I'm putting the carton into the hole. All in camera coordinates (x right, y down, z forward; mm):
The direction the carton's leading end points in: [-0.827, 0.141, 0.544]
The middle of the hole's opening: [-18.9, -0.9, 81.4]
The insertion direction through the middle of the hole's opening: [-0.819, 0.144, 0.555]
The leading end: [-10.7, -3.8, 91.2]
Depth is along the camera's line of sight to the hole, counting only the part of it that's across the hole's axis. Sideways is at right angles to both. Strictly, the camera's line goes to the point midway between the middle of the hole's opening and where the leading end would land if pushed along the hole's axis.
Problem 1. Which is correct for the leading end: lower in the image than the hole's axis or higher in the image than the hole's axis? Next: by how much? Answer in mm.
0.4 mm higher
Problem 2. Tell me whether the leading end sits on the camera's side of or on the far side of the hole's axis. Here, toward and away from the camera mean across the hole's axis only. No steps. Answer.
far side
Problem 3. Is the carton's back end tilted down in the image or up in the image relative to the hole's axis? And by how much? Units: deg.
0°
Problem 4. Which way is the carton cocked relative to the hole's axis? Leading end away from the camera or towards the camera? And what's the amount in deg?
1° towards
